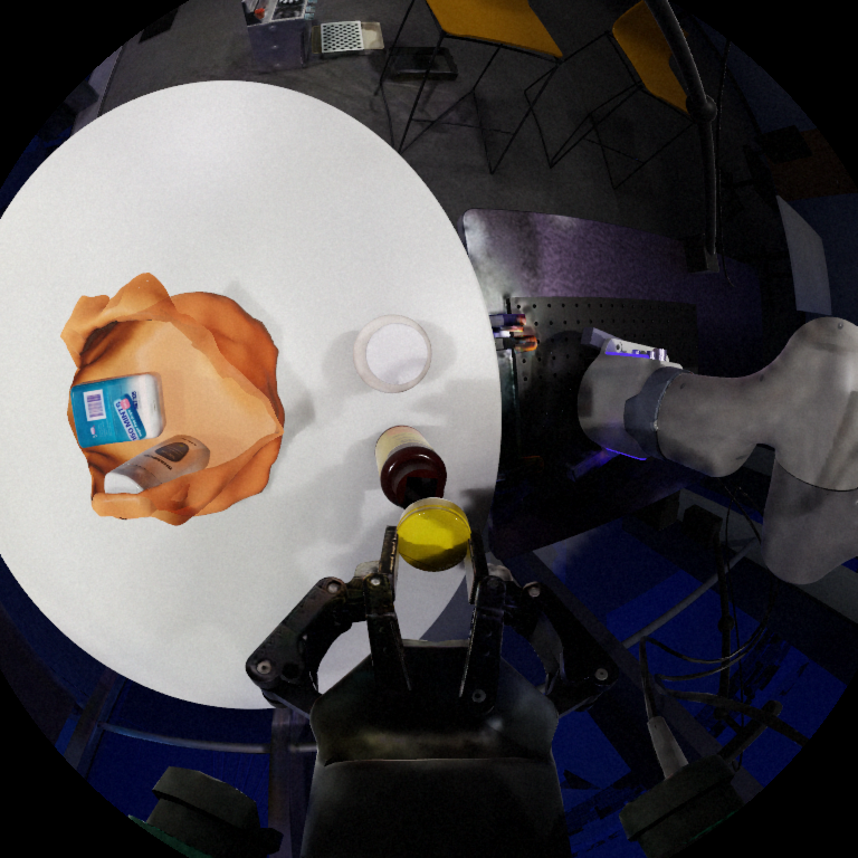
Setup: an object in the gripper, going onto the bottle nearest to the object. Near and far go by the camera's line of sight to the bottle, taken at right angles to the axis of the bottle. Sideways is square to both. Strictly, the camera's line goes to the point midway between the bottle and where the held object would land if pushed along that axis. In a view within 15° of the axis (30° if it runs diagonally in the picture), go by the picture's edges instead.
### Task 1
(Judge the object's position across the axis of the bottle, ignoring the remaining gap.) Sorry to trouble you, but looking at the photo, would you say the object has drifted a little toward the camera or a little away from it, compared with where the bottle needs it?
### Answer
away
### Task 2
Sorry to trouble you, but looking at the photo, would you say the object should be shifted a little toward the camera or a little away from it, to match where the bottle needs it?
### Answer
toward
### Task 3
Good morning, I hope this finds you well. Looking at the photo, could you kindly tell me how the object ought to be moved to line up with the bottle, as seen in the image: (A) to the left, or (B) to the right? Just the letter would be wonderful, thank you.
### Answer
B
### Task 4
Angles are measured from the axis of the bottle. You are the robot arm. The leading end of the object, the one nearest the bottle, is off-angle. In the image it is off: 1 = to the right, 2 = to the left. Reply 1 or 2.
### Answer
1
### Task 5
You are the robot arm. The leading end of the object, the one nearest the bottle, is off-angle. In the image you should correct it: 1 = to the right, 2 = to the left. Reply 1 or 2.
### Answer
2
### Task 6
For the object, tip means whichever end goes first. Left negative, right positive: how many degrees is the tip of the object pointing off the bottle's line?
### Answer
13°
